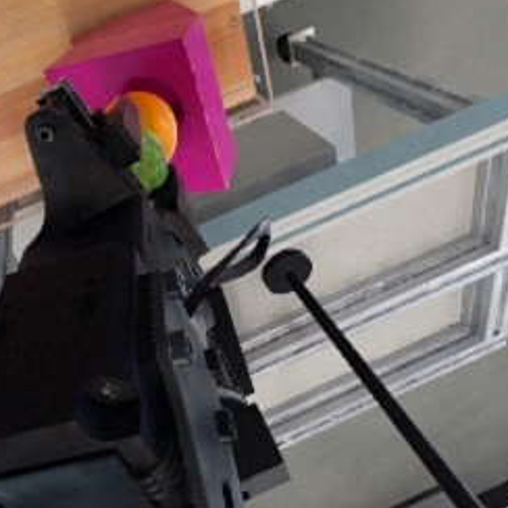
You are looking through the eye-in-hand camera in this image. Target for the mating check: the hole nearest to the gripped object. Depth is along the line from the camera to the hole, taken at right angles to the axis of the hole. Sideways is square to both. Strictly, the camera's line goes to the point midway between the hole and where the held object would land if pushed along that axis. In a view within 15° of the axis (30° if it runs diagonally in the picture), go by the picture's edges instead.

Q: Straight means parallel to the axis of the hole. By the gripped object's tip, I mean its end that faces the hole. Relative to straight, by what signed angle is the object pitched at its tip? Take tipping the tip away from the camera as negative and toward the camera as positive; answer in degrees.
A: -12°

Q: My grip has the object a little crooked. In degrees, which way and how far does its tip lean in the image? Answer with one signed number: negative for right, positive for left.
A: 11°
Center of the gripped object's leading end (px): (139, 125)
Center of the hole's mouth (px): (148, 111)
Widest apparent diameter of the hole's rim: 73 px
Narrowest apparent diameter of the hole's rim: 61 px
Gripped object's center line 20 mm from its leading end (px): (137, 143)
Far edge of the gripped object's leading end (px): (123, 153)
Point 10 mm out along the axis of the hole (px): (143, 120)
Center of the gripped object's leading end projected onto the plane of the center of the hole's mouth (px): (147, 111)
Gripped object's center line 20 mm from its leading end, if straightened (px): (126, 146)
